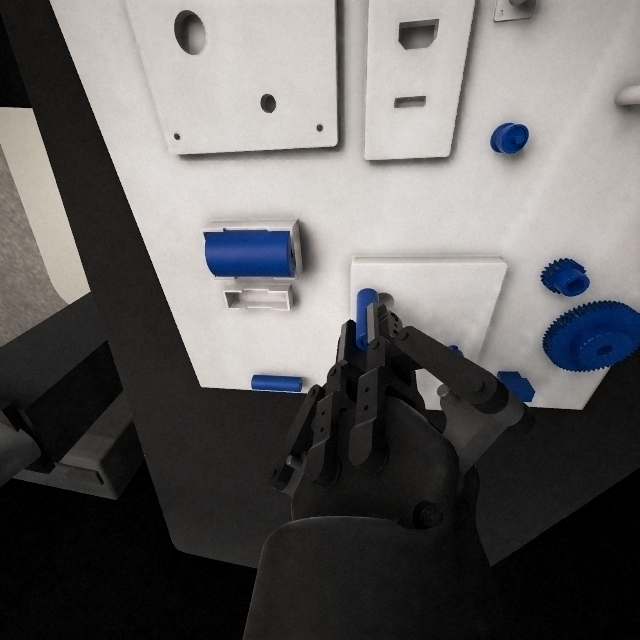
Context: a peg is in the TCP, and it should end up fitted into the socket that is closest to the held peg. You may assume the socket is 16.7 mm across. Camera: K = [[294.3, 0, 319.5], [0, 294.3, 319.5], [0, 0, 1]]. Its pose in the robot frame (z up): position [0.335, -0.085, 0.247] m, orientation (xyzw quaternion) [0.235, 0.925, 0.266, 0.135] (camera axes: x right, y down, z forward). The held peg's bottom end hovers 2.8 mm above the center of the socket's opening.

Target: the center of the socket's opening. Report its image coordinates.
(383, 302)

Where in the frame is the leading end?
(367, 296)

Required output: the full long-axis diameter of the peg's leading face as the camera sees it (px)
22

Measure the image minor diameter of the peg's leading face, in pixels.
17

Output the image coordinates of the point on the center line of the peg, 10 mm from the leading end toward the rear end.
(367, 304)

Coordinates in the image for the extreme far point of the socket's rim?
(383, 311)

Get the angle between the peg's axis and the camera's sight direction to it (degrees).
36.0

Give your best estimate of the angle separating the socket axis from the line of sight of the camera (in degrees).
30.6

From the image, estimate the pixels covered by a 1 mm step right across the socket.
1.3

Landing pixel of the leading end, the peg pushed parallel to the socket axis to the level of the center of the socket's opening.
(367, 295)

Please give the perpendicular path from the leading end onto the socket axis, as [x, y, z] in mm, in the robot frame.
[-7.7, 11.2, 0.0]

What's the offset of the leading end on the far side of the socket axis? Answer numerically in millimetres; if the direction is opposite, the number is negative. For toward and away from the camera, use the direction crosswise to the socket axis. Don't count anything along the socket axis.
-7.5

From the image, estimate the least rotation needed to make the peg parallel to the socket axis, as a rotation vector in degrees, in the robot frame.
[6, -2, 0]

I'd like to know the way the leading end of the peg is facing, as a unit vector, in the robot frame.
[-0.04, -0.11, -0.99]

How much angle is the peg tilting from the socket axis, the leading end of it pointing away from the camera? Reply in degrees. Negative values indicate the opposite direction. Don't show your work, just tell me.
-6.7

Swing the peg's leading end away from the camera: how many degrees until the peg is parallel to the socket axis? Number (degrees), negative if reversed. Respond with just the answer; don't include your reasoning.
6.7
